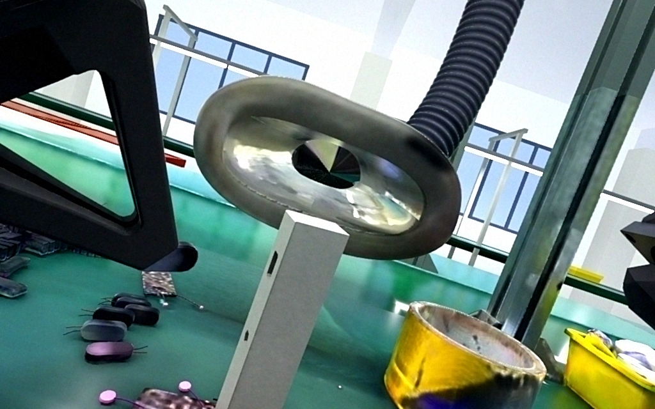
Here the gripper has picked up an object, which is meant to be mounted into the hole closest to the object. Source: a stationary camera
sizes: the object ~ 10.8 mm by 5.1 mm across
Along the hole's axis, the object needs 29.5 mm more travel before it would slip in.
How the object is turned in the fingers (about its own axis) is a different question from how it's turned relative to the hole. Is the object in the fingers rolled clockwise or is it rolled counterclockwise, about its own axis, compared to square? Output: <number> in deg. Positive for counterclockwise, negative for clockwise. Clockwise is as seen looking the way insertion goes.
1
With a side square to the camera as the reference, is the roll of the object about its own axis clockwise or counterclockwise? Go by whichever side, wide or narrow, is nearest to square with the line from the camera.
Clockwise
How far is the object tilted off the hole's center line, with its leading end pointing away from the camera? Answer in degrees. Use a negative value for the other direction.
14
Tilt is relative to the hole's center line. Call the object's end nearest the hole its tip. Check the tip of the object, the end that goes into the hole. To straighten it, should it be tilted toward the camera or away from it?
Toward the camera
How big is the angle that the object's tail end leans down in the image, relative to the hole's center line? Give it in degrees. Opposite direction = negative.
8
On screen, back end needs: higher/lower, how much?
Higher, 8°
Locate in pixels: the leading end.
(196, 257)
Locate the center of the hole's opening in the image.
(272, 265)
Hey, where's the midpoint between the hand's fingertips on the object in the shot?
(158, 253)
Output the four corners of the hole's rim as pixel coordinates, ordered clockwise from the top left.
(275, 249), (278, 255), (268, 282), (266, 275)
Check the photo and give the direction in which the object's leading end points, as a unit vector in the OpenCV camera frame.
[0.75, 0.14, 0.64]
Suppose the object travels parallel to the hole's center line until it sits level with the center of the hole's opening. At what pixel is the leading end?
(269, 271)
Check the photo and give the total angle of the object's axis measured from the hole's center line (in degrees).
16 degrees
